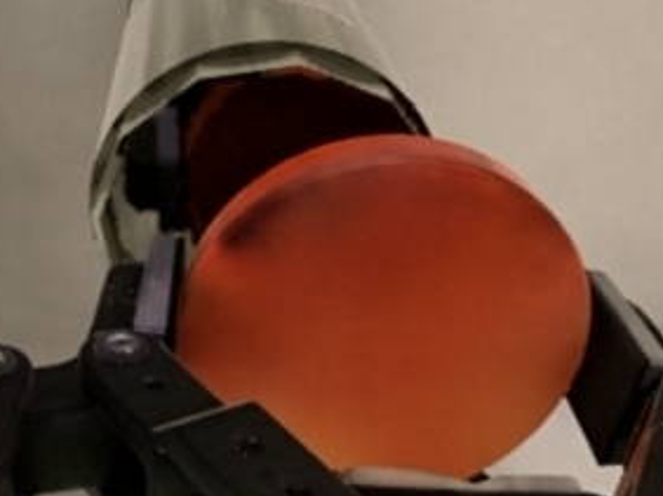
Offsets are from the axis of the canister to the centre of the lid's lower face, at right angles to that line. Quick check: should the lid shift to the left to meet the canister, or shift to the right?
It should shift to the left.
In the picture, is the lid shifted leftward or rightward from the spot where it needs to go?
It's shifted rightward.
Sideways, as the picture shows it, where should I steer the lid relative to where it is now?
Further left
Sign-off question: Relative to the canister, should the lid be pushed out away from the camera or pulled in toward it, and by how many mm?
In toward the camera, 14.4 mm
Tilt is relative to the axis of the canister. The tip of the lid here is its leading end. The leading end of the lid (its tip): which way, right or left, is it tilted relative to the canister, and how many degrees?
Right, 2°
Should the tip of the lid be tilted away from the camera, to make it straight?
No
